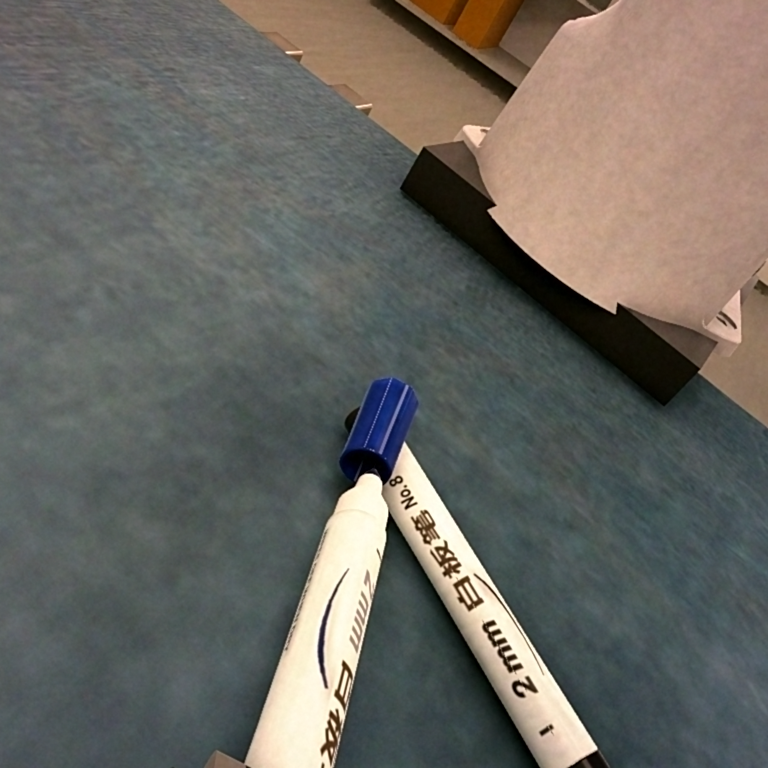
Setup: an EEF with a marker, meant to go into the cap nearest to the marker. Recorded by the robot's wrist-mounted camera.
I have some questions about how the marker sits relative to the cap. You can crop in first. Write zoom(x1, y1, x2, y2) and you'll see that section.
zoom(280, 420, 450, 590)
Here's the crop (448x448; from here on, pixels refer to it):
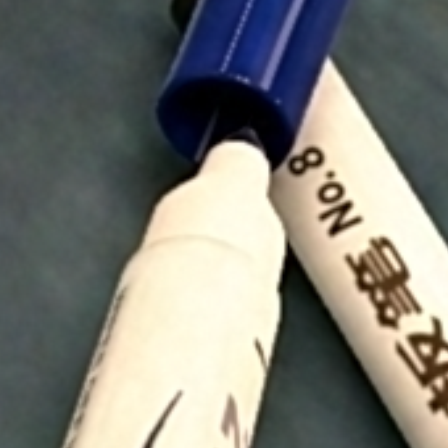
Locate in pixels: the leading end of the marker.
(246, 134)
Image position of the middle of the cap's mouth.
(224, 127)
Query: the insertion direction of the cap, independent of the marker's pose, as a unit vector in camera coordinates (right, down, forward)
[0.25, -0.61, 0.75]
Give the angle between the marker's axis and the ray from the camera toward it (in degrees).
35.7°
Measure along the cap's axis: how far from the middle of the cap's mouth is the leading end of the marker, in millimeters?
2.5 mm
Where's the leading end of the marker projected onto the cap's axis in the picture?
(217, 144)
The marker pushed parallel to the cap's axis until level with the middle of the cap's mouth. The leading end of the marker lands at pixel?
(253, 117)
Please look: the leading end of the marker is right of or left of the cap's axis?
right
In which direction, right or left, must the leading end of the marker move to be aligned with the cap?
left
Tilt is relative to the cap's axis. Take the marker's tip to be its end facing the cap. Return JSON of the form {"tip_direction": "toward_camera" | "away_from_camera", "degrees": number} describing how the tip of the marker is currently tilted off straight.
{"tip_direction": "away_from_camera", "degrees": 11.5}
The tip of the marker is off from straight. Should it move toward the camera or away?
toward
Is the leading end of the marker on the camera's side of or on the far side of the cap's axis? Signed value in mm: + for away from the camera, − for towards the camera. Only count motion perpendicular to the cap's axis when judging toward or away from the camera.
-2.9
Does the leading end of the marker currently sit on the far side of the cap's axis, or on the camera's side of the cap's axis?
camera's side
